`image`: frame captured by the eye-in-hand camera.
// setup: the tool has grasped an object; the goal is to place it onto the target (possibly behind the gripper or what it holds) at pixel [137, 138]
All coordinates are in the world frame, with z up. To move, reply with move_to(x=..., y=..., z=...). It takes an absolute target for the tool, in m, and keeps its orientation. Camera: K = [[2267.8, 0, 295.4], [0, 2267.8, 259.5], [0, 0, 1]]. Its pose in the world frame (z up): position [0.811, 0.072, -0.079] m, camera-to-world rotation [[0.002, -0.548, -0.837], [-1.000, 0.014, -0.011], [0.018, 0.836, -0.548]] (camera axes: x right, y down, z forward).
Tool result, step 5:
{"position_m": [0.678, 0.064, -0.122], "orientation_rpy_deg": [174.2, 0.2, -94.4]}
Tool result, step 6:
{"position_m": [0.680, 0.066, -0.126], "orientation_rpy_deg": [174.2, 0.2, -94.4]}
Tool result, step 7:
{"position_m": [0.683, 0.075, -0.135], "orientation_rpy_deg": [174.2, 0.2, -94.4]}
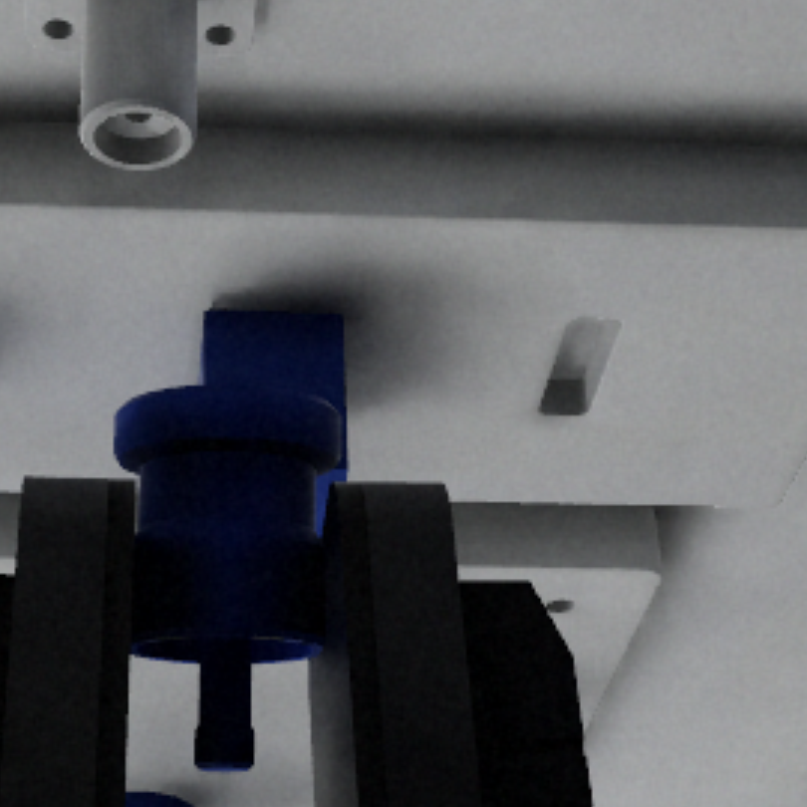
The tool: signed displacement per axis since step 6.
[0.003, 0.009, -0.009]

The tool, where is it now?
[0.683, 0.075, -0.135]

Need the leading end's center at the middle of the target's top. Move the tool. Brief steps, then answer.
Now at [0.683, 0.075, -0.135]
Move by [-0.003, 0.006, -0.024]
x: 0.683 - 0.003 = 0.680
y: 0.075 + 0.006 = 0.081
z: -0.135 - 0.024 = -0.159
Answer: move_to(x=0.680, y=0.081, z=-0.159)
